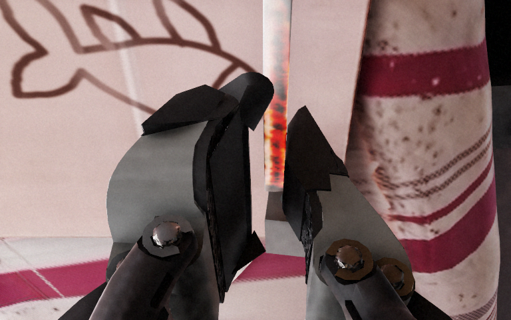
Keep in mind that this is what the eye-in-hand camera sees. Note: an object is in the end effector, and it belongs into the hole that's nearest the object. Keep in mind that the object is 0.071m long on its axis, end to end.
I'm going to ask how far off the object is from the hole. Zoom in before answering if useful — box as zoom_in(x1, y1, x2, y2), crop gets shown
zoom_in(220, 110, 340, 230)
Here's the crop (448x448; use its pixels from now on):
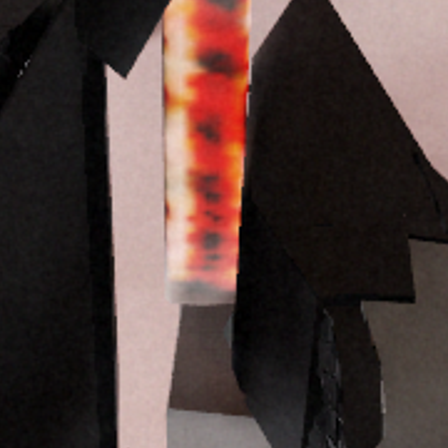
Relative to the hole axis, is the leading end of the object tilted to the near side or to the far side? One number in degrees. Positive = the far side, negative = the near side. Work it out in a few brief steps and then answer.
Leading end at (202, 301)
30 mm back along its center line: (206, 37)
If it were straight, that would be at (202, 78)
The difference has a component of 44.4 px to the far side
At about 10.43 px/mm, that's 44.4 / 10.43 = 4.3 mm
Its rear end leans asin(4.3 / 30) = 8° that way, so its leading end points to the near side
So: -8
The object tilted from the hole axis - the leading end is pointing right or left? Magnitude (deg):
0°
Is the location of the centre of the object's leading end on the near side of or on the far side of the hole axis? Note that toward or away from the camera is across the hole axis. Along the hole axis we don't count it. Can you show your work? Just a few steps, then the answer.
Leading end at (202, 301), hole at (282, 332)
Gap along the axis ≈ 7.6 mm
Pushed straight in, it lands at (202, 346)
Its miss has a component of 16.8 px to the near side
Scale that way ≈ 9.51 px/mm
Offset = 16.8 / 9.51 = 1.8 mm
So: Near side
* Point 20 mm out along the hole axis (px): (291, 204)
